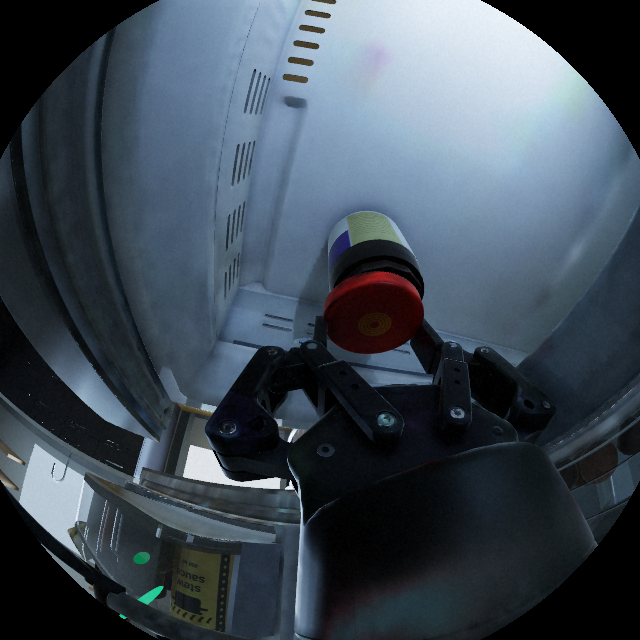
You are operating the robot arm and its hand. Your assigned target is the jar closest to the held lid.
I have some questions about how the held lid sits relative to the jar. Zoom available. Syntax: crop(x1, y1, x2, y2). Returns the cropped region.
crop(290, 190, 480, 380)
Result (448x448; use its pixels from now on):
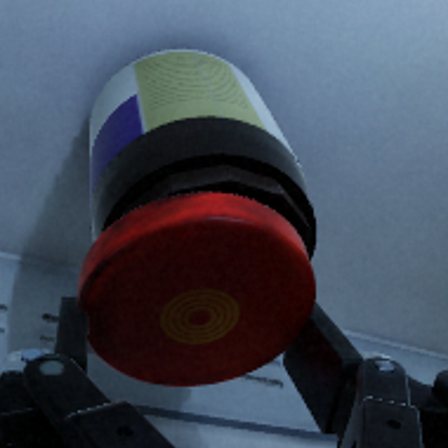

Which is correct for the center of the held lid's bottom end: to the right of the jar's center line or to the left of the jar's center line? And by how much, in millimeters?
left, 6.4 mm

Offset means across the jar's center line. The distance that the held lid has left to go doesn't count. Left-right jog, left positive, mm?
-6.4 mm

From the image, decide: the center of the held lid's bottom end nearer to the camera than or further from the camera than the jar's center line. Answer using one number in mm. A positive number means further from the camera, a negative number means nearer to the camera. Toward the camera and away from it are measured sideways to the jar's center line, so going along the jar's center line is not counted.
1.2

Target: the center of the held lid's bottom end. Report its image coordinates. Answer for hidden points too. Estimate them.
(194, 287)

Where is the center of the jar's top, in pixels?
(214, 269)

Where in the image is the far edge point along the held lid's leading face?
(209, 358)

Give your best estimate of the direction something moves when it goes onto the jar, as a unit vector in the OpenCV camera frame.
[0.03, -0.70, 0.71]

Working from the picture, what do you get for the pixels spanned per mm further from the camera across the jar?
2.7

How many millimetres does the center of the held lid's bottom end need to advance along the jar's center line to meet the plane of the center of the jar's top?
4.5 mm

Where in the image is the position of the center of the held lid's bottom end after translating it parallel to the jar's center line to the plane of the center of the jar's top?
(192, 277)

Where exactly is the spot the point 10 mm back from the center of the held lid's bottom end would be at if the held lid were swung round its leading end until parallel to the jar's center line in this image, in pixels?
(199, 314)
